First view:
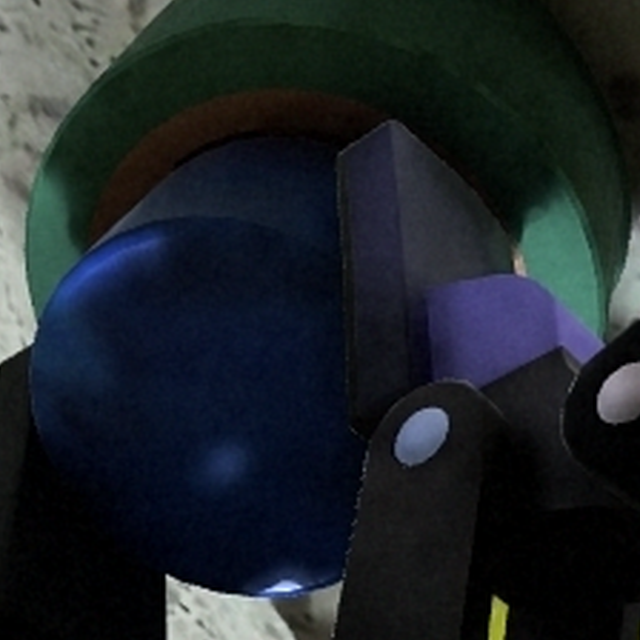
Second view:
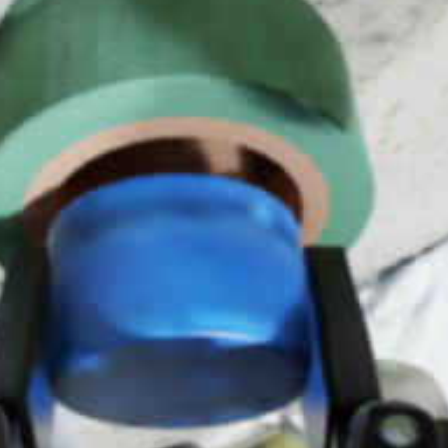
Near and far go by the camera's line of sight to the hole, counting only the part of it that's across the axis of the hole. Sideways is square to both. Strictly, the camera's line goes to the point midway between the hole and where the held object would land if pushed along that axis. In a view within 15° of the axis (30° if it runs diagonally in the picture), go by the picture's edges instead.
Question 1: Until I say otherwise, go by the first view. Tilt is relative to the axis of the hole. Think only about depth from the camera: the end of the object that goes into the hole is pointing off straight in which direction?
Away from the camera

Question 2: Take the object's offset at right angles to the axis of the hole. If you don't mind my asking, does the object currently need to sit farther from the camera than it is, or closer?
farther

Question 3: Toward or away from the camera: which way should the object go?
Away from the camera

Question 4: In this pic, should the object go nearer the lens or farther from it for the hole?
Farther

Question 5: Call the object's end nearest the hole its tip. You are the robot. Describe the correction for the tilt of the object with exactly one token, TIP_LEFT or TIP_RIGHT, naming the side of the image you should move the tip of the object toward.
TIP_LEFT
